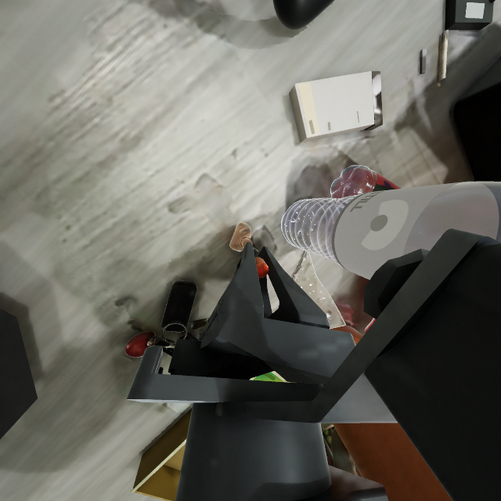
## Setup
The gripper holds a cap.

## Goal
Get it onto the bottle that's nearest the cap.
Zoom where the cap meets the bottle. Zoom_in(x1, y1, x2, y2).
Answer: zoom_in(200, 200, 300, 300)
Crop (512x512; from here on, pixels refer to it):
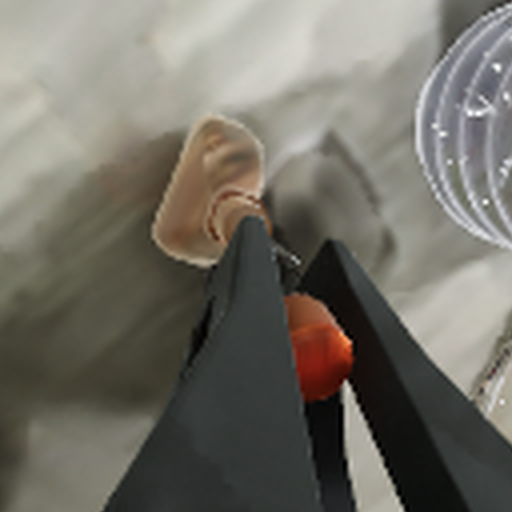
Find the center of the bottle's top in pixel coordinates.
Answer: [246, 229]
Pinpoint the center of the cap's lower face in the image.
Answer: [291, 330]
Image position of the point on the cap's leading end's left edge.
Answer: [251, 332]
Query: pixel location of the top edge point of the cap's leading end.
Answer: [292, 291]
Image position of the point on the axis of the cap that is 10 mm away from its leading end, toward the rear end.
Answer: [308, 356]
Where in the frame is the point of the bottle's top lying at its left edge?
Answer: [221, 230]
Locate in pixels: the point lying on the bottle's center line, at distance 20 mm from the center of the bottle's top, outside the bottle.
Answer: [271, 253]
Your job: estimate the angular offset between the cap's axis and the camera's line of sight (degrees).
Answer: 26 degrees
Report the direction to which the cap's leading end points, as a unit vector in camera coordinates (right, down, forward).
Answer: [-0.20, -0.30, 0.93]
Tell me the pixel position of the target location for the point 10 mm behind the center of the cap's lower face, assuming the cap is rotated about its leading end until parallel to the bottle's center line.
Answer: [309, 351]
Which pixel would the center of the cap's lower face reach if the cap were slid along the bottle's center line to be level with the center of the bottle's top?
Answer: [248, 278]
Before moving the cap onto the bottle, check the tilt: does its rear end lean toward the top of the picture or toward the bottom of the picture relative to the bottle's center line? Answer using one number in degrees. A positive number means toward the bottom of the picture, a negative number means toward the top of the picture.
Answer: 4
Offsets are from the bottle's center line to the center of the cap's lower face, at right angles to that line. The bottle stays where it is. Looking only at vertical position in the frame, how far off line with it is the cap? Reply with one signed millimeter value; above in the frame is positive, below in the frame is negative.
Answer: -9.5 mm
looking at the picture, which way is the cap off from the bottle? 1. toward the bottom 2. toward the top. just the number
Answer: 1
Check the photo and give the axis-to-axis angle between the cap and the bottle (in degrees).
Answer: 4 degrees
